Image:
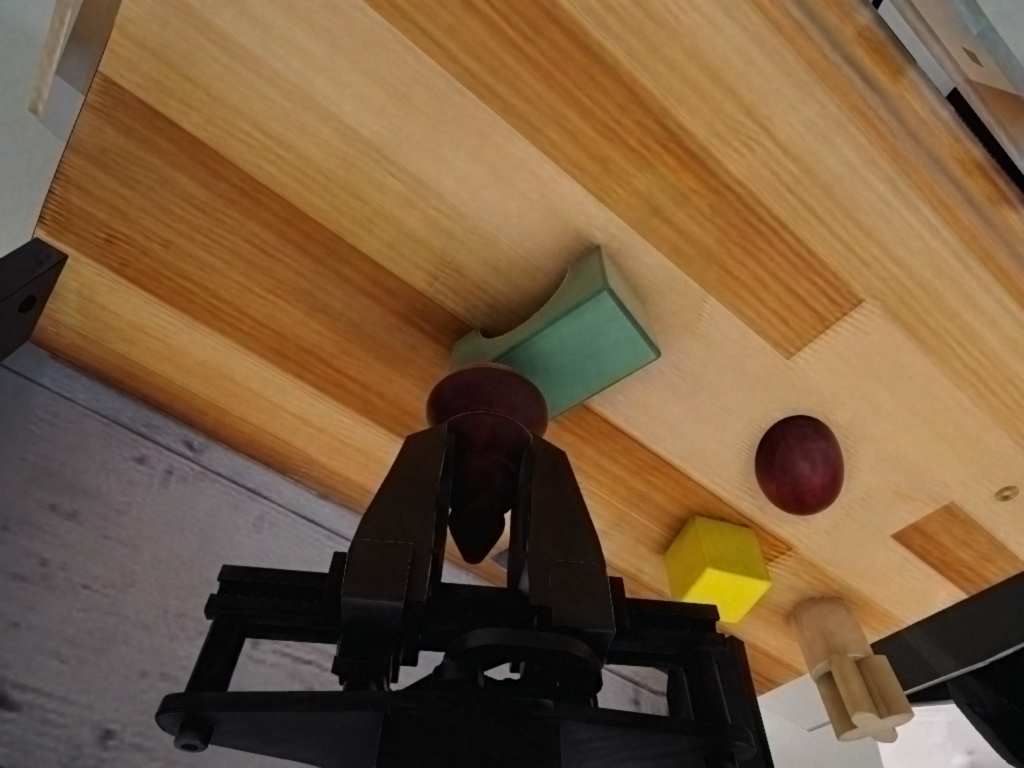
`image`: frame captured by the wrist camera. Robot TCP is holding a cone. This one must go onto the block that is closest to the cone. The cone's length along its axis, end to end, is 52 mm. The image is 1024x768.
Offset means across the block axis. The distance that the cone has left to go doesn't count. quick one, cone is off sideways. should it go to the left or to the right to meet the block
to the right
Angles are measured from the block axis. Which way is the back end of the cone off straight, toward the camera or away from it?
Away from the camera, by 7°.
